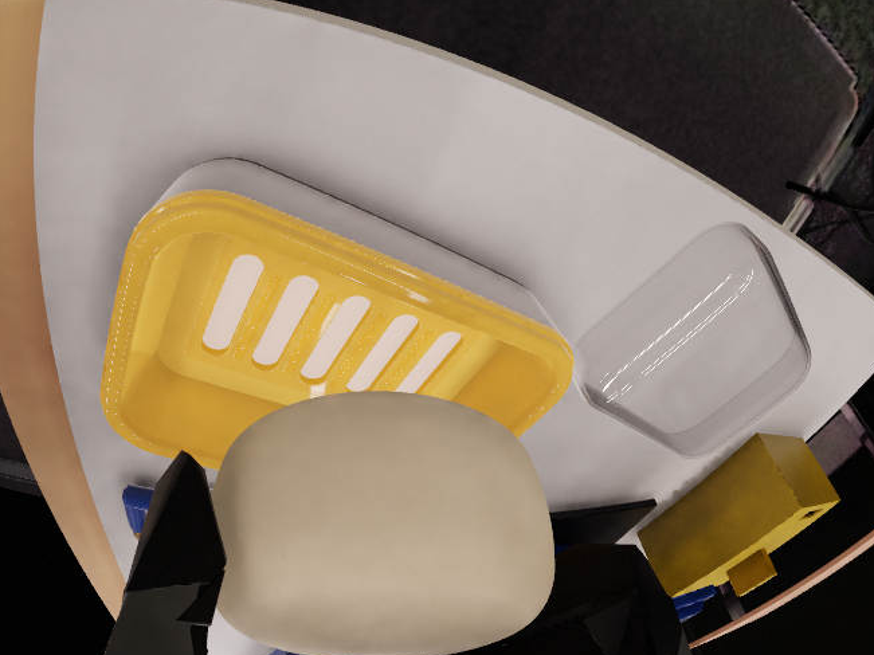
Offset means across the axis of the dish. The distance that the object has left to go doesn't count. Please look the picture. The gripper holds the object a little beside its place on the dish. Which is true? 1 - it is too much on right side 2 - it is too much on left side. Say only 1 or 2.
1
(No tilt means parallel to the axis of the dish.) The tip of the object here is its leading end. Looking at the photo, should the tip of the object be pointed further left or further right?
It should be pointed further left.
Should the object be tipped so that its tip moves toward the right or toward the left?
Its tip should move toward the left.
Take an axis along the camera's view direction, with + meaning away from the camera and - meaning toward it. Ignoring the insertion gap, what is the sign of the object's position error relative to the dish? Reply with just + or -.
-
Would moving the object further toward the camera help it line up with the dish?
No
